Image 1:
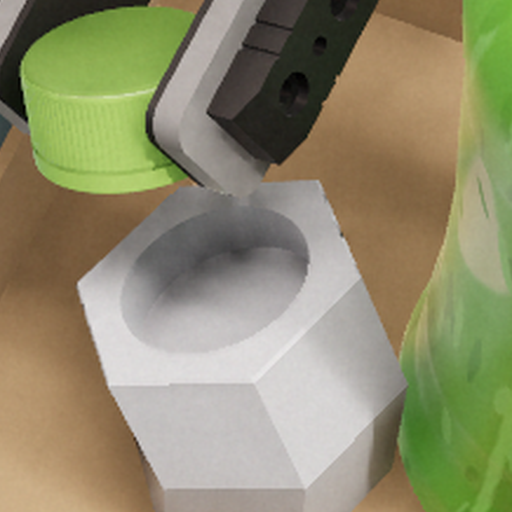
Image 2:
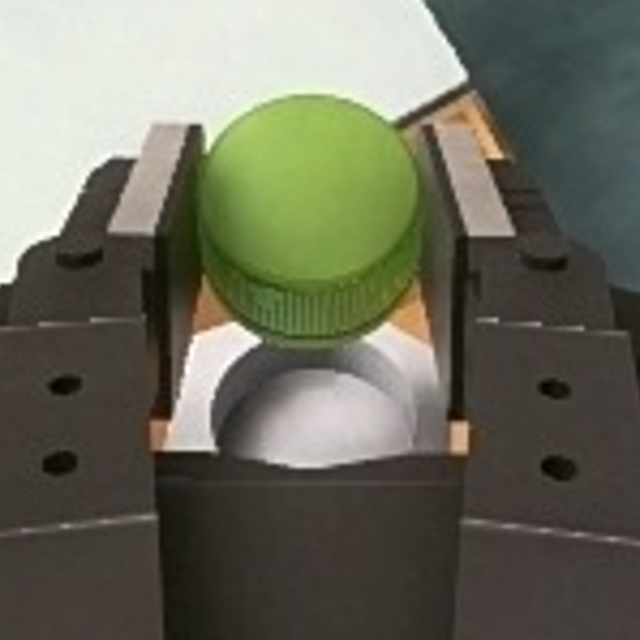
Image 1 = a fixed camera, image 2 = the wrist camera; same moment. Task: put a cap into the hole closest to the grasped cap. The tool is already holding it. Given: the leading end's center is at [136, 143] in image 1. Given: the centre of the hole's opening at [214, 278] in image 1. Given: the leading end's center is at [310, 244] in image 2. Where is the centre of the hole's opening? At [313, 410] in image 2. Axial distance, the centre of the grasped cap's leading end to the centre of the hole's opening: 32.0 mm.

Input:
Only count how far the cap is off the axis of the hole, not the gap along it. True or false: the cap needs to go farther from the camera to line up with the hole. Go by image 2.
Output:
False

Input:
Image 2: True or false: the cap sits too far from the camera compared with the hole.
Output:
True

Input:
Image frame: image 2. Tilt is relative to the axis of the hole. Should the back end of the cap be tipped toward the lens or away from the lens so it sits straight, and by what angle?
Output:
Away from the lens, 17°

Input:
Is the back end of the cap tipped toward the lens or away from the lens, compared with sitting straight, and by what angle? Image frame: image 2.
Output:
Toward the lens, 17°
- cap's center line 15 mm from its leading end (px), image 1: [119, 53]
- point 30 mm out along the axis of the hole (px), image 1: [149, 143]
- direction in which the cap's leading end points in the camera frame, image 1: [0.14, 0.86, 0.49]
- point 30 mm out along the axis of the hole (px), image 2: [310, 264]
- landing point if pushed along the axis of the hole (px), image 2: [314, 399]
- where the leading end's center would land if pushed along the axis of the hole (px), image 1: [206, 287]
